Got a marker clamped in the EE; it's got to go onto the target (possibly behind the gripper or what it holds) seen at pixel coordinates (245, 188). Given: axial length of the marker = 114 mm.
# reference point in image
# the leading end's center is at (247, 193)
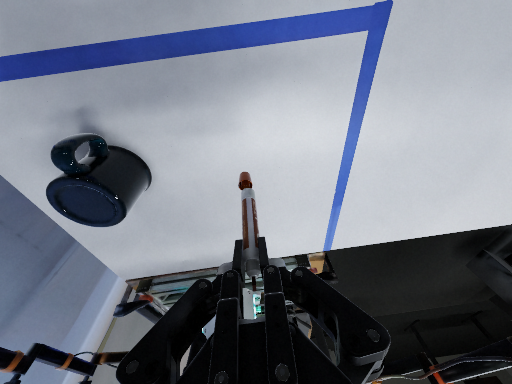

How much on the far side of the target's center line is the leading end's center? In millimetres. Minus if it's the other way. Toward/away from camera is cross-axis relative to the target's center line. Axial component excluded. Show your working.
Leading end at (247, 193), target at (245, 188)
Gap along the axis ≈ 3.3 mm
Pushed straight on, it lands at (247, 191)
Its miss has a component of 3.5 px further from the camera
Scale that way ≈ 0.64 px/mm
Offset = 3.5 / 0.64 = 5.5 mm
=> +5.5
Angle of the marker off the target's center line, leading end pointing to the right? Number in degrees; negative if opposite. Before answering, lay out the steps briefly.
Leading end at (247, 193)
50 mm back along its center line: (250, 225)
If it were straight, that would be at (250, 222)
The difference has a component of 0.4 px to the left
At about 0.96 px/mm, that's 0.4 / 0.96 = 0.4 mm
Its back end leans asin(0.4 / 50) = 0° that way
=> 0
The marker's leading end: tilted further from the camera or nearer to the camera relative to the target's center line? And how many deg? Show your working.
If it were straight, the marker would be seen about 38° from end-on
It's seen about 42° from end-on
Its back end leans 42 - 38 = 4° further from the camera, so its leading end points nearer to the camera
=> 4° nearer
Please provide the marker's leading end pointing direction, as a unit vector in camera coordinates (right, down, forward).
[-0.08, -0.66, 0.74]
